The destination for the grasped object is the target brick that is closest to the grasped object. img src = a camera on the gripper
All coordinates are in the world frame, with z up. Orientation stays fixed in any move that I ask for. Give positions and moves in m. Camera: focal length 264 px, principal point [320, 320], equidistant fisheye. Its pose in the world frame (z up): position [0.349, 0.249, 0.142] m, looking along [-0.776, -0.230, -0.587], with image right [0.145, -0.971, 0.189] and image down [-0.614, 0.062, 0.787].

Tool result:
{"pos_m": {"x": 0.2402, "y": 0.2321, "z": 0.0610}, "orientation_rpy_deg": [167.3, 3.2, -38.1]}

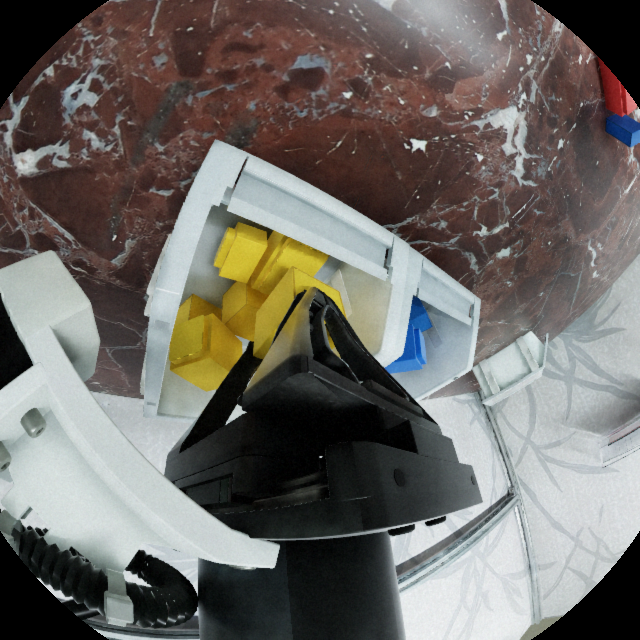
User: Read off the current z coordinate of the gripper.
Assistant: 0.0610 m
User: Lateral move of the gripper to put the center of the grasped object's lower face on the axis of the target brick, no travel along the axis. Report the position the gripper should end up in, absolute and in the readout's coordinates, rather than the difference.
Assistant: {"x": 0.2458, "y": 0.2331, "z": 0.0610}
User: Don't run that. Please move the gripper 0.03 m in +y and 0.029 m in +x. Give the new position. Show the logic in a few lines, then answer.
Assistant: Now at {"x": 0.2402, "y": 0.2321, "z": 0.0610}
Move by {"x": 0.0290, "y": 0.0300, "z": 0.0000}
x: 0.2402 + 0.0290 = 0.2692
y: 0.2321 + 0.0300 = 0.2621
z: 0.0610 + 0.0000 = 0.0610
Answer: {"x": 0.2692, "y": 0.2621, "z": 0.0610}
